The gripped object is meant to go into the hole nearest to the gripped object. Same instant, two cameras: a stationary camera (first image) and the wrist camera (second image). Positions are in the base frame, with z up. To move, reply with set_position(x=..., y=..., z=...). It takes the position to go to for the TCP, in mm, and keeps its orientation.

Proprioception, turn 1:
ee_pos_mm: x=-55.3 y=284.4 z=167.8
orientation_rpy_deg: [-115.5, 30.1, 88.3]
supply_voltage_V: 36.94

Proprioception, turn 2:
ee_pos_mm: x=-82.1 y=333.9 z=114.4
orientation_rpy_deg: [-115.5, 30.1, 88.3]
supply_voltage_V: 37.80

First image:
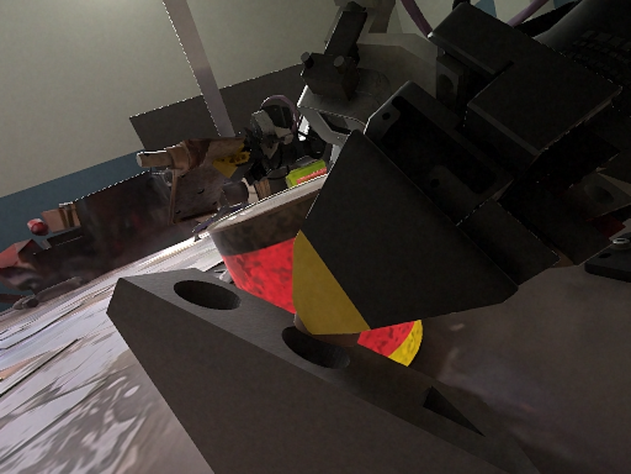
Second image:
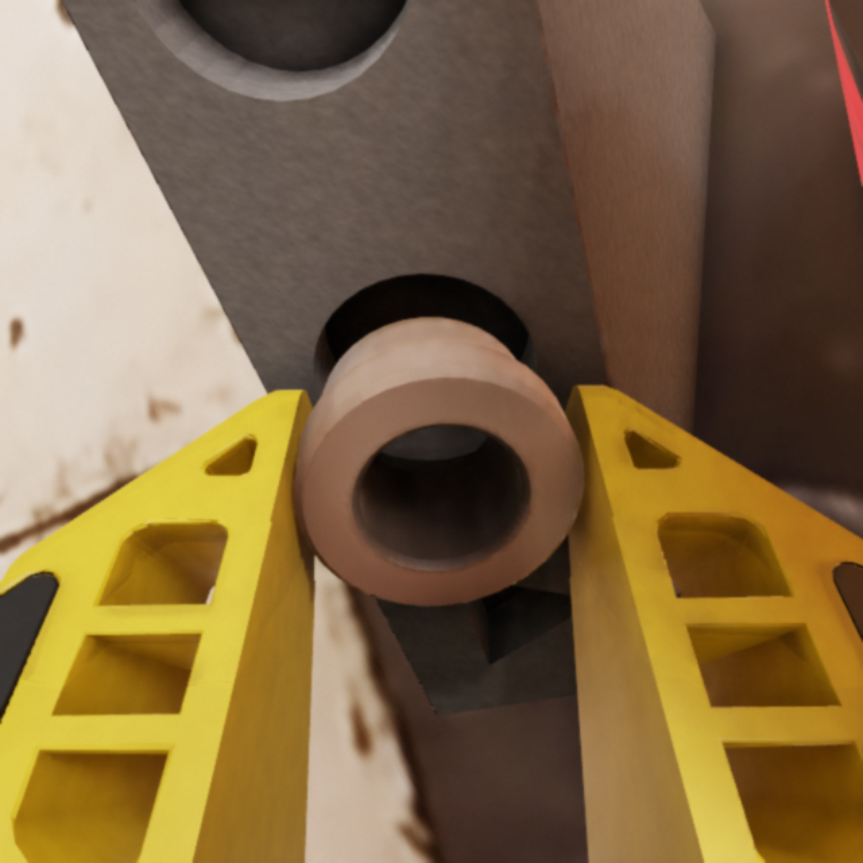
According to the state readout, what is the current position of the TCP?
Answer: x=-82.1 y=333.9 z=114.4
